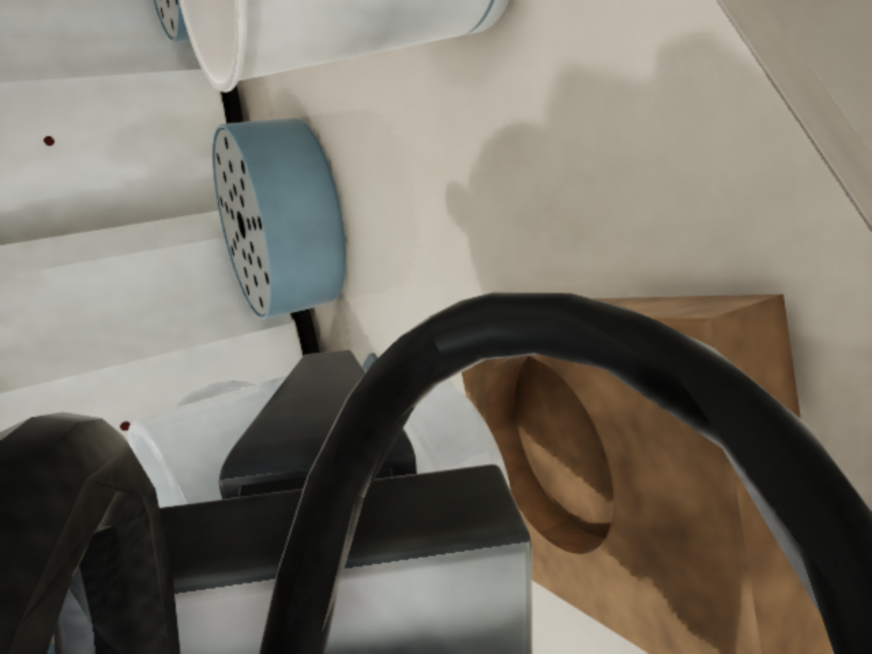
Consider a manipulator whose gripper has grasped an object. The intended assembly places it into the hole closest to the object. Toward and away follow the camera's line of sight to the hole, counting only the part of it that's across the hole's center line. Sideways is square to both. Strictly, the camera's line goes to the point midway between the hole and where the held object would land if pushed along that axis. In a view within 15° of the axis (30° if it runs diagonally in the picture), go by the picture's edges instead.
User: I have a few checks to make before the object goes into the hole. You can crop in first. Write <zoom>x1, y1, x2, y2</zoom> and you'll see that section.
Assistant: <zoom>290, 134, 810, 654</zoom>
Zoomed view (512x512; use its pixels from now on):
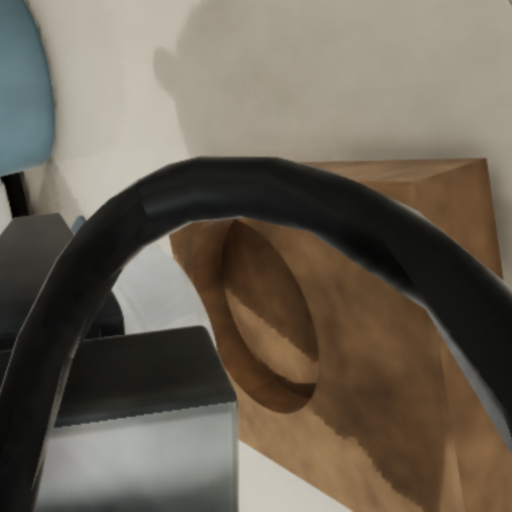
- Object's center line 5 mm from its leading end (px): [142, 328]

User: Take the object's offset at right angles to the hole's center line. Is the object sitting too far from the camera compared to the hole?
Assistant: No

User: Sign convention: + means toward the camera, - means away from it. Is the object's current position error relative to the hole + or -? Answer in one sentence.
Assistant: The error is +.

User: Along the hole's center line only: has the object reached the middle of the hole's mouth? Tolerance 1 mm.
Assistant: No
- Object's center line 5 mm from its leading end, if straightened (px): [141, 328]
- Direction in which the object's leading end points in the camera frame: [0.80, -0.26, 0.53]
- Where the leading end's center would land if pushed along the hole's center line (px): [251, 287]
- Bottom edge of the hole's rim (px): [288, 413]

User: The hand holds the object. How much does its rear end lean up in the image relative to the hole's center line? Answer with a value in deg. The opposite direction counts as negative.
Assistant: -4

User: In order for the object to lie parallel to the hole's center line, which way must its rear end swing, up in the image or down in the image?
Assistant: Up
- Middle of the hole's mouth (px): [248, 315]

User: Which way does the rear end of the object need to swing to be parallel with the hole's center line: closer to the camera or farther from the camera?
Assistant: Farther

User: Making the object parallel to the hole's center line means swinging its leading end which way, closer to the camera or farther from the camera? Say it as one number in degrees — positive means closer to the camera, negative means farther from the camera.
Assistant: 6
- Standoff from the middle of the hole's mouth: 32.8 mm

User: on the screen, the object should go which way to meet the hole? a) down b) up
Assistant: a

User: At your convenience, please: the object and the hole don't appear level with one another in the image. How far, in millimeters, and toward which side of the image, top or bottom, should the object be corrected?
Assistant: Toward the bottom, 7.5 mm
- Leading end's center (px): [157, 322]
